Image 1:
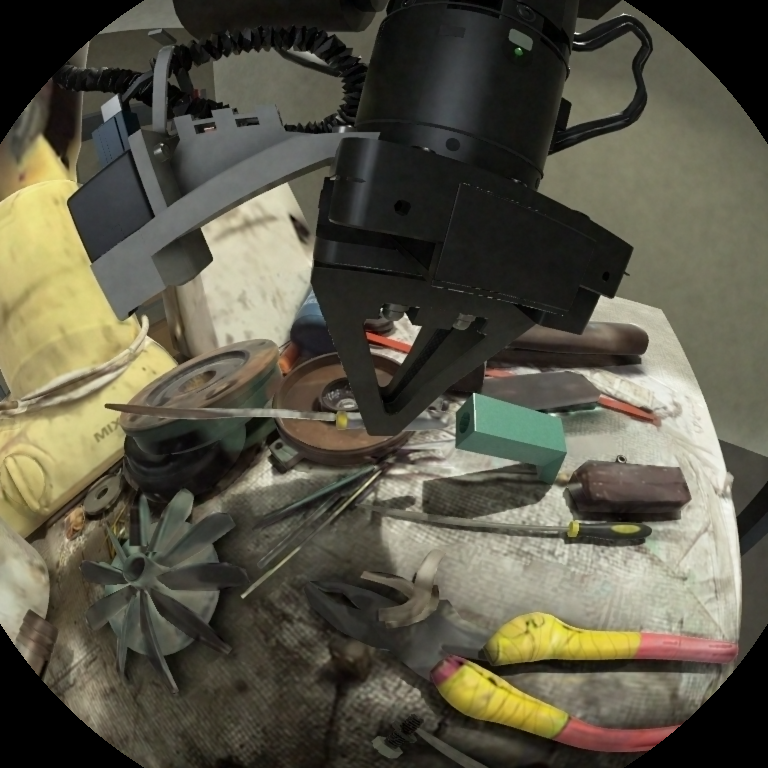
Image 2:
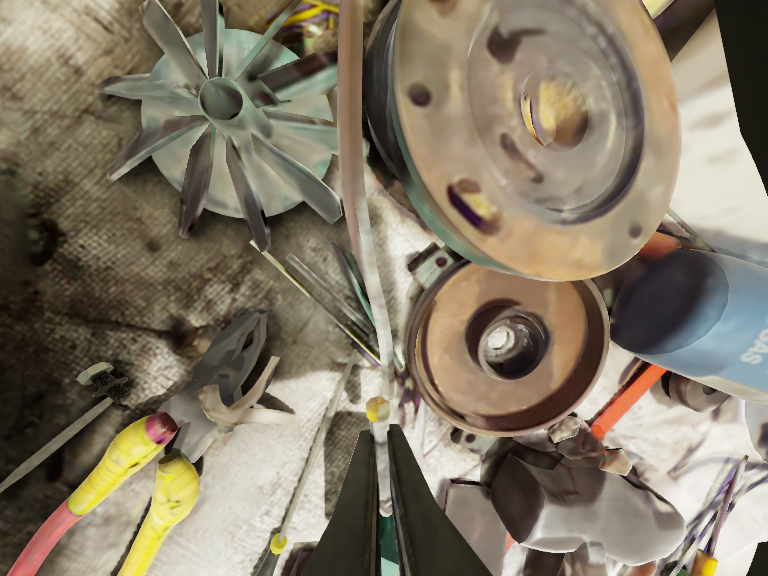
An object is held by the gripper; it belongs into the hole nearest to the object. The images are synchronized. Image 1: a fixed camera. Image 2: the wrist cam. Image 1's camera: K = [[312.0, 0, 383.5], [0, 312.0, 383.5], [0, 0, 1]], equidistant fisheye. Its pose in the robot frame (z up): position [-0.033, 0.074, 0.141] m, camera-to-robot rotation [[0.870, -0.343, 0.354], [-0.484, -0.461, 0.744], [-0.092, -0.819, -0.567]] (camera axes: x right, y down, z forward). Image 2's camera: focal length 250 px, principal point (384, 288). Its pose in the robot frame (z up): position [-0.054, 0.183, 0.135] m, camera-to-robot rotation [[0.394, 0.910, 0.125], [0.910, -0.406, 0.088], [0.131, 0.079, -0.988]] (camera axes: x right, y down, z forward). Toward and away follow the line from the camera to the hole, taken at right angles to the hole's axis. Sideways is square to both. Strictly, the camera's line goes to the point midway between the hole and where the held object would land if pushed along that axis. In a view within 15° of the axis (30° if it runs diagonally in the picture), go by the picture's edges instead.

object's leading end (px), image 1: (454, 419)
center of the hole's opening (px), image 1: (464, 422)
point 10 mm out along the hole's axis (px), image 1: (445, 417)
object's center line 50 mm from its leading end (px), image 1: (347, 419)
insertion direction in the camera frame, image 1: [0.96, 0.26, 0.14]
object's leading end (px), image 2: (386, 511)
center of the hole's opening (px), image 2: (377, 522)
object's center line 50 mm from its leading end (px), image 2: (378, 416)
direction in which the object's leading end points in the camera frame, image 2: [0.06, 0.94, 0.34]
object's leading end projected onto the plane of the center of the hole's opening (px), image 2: (384, 515)
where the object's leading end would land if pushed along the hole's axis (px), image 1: (461, 421)
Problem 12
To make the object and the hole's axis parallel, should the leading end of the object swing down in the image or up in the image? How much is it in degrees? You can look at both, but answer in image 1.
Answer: down, 13.1 degrees
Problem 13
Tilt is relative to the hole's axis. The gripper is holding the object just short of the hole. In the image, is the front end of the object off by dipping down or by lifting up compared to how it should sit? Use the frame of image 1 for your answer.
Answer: up
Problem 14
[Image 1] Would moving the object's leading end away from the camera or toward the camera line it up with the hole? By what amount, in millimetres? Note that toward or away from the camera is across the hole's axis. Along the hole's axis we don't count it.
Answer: toward, 3.7 mm
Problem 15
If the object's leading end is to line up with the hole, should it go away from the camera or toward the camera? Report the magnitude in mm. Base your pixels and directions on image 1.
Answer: toward, 3.7 mm
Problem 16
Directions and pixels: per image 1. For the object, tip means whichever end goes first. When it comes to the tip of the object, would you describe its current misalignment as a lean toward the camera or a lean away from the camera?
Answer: Away
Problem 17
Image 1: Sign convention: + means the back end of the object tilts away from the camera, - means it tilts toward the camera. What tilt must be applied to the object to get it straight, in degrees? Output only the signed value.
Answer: +5.9
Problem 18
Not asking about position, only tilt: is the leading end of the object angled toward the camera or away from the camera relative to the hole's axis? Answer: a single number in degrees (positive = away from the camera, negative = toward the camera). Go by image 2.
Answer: -0.6
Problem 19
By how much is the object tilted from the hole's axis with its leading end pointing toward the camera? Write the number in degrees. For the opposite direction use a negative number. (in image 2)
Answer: 0.6
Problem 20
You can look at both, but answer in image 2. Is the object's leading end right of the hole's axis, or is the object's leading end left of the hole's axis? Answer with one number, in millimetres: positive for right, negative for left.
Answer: 1.8
